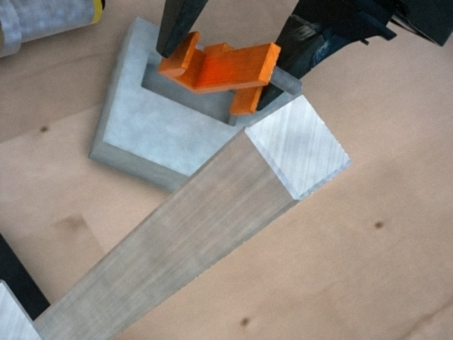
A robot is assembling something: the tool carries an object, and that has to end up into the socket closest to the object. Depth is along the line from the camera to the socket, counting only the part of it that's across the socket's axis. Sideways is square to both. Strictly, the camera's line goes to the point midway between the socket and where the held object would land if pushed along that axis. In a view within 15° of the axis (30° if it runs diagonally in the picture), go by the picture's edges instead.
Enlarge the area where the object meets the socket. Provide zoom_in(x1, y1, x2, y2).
zoom_in(100, 0, 310, 210)
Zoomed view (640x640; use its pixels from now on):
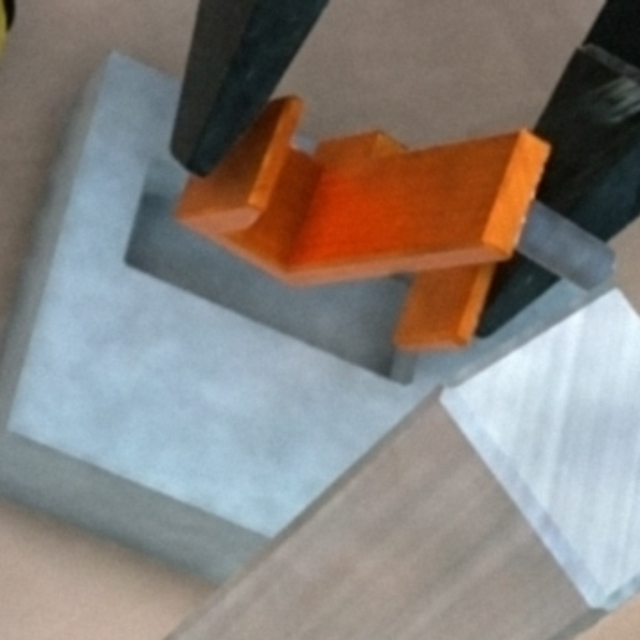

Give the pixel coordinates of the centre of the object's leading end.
[318, 221]

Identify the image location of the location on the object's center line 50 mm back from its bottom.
[495, 193]

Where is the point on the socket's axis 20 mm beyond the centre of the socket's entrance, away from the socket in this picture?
[336, 204]

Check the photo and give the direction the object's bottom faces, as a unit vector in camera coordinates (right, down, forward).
[-0.56, 0.01, 0.83]

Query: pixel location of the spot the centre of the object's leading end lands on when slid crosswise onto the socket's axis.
[317, 224]

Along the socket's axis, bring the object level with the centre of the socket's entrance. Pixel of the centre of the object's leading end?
[285, 257]

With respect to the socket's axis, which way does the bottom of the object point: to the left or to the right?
Left

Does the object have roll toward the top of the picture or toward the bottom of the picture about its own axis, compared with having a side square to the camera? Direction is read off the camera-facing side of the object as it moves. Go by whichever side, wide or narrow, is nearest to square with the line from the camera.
Up

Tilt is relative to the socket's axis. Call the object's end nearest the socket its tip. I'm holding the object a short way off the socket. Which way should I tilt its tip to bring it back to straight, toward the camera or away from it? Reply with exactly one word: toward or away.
toward

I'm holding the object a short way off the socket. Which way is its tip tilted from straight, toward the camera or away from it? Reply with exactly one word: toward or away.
away

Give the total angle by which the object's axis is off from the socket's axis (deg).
23°
